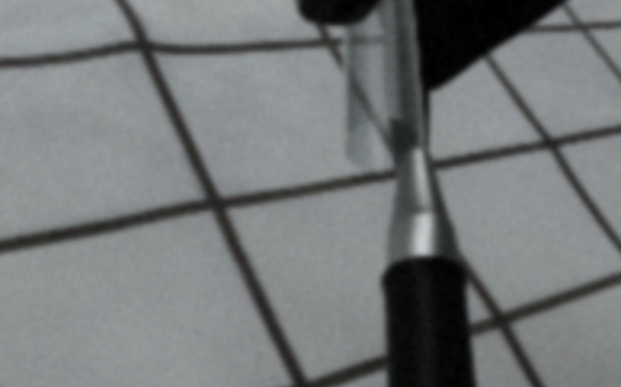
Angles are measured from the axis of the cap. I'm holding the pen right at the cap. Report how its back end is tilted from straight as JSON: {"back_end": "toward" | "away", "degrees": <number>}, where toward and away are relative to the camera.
{"back_end": "away", "degrees": 4}

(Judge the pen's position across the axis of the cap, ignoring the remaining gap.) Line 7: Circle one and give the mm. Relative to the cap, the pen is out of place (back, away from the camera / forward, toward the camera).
Forward, toward the camera, 5 mm

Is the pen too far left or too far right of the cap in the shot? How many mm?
Right, 3 mm
